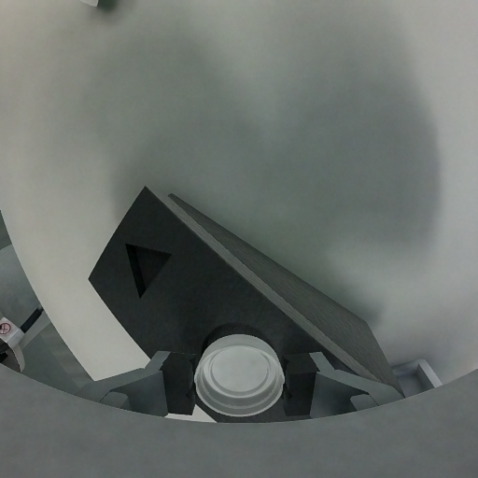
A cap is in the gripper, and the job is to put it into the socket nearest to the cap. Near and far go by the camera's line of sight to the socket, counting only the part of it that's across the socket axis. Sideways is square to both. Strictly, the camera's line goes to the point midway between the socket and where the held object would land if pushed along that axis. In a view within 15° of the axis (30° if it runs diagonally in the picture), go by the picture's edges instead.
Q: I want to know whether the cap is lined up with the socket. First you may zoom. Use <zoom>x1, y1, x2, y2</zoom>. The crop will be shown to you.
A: <zoom>180, 270, 330, 420</zoom>
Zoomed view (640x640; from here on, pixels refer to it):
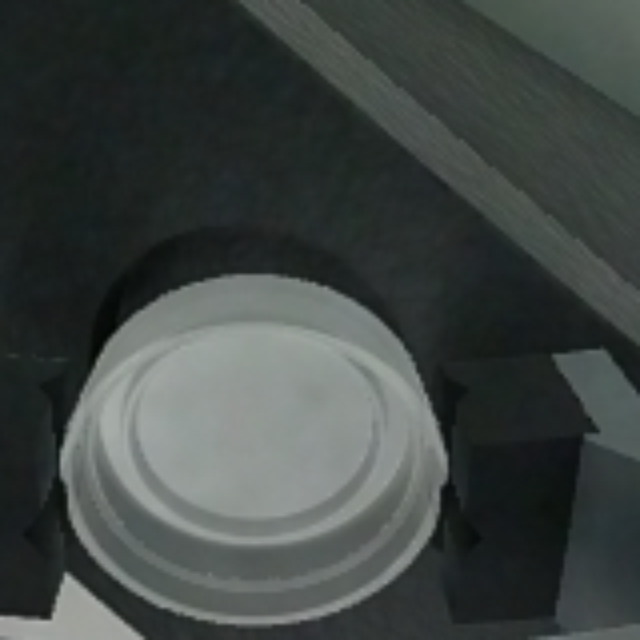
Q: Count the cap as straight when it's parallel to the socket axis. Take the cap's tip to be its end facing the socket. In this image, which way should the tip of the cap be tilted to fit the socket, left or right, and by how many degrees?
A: Right, 15 degrees
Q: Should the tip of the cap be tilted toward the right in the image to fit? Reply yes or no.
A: yes
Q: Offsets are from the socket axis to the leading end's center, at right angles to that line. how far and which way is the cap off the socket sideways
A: 2.8 mm right
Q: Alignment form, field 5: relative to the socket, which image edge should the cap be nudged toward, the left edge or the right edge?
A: Left edge
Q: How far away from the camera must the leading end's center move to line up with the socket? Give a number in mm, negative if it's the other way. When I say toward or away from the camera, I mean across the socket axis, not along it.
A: -0.7
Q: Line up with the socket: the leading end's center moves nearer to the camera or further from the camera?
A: Nearer
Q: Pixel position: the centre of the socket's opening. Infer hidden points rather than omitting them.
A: [245, 382]
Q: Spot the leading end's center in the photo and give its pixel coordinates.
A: [254, 420]
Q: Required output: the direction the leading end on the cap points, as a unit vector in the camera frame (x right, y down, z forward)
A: [0.01, 0.00, 1.00]
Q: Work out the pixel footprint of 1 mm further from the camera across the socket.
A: 8.9
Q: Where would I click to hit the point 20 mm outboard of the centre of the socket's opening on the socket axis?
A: [177, 474]
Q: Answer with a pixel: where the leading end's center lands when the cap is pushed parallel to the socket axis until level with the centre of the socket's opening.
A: [266, 402]
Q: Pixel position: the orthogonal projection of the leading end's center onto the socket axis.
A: [233, 399]
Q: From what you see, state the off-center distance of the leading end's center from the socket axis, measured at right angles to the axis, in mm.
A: 2.9 mm
